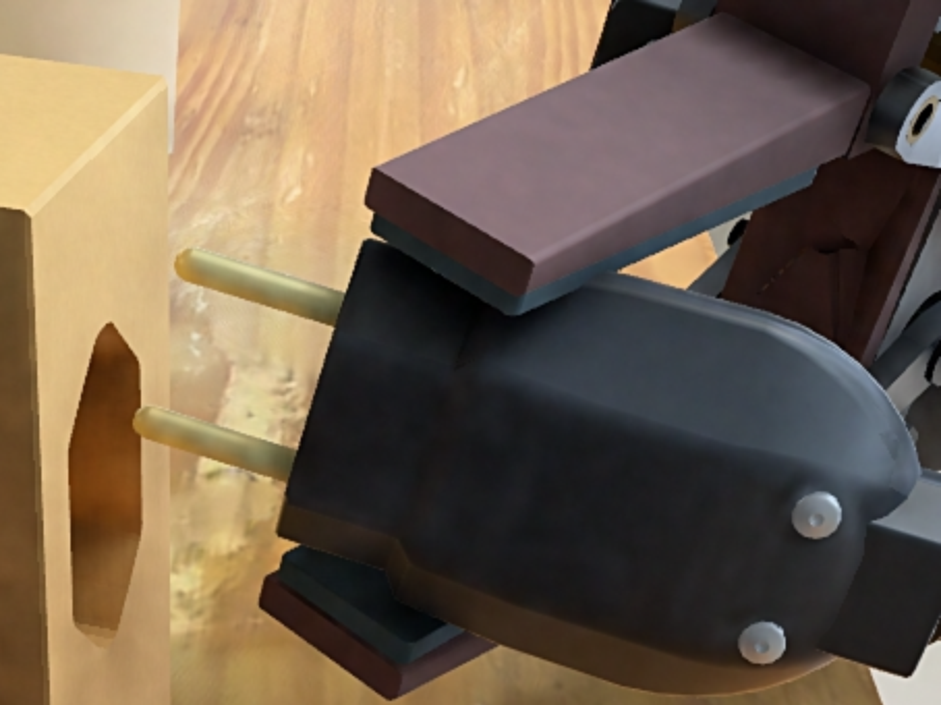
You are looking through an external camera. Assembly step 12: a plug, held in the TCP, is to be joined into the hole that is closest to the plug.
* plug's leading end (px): (155, 340)
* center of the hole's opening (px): (106, 492)
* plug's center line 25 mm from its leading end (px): (376, 408)
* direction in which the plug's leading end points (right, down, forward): [-0.95, -0.30, 0.07]
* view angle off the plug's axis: 84°
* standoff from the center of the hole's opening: 5 mm
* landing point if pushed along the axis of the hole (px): (115, 333)
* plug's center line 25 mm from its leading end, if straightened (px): (377, 377)
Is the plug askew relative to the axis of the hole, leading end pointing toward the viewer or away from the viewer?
toward
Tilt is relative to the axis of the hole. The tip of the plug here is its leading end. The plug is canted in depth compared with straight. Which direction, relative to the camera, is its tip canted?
Toward the camera
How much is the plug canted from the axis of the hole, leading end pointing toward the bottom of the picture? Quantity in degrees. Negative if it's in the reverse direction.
-7
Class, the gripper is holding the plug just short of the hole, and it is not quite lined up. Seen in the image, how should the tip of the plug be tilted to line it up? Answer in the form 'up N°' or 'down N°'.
down 7°
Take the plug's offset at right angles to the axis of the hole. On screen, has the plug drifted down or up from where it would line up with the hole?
Up
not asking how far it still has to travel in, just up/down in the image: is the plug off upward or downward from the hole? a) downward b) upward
b
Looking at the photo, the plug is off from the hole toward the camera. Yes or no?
Yes
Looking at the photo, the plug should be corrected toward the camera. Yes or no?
No
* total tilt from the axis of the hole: 15°
